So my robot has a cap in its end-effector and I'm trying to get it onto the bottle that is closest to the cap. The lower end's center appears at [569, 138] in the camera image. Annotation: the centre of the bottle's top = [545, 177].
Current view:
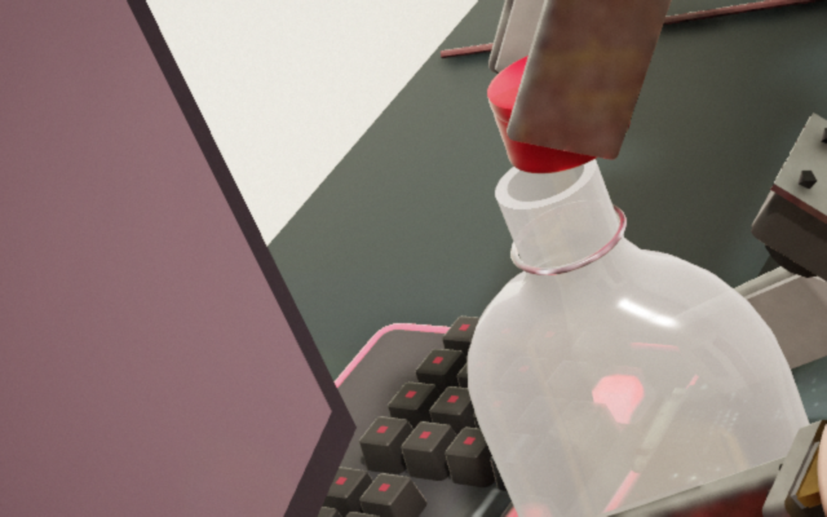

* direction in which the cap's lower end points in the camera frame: [0.34, 0.81, 0.48]
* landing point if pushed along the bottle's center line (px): [571, 145]
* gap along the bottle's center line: 0.2 cm
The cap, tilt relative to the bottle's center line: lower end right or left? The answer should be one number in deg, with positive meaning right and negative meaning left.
-1
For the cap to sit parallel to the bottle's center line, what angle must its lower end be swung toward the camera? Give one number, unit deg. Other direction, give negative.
-1
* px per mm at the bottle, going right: 4.3
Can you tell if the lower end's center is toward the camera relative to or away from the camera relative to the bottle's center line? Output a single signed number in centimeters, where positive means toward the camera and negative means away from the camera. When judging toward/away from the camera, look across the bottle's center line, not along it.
-1.0
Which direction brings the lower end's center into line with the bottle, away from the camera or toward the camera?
toward
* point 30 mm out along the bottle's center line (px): [503, 69]
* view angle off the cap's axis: 63 degrees
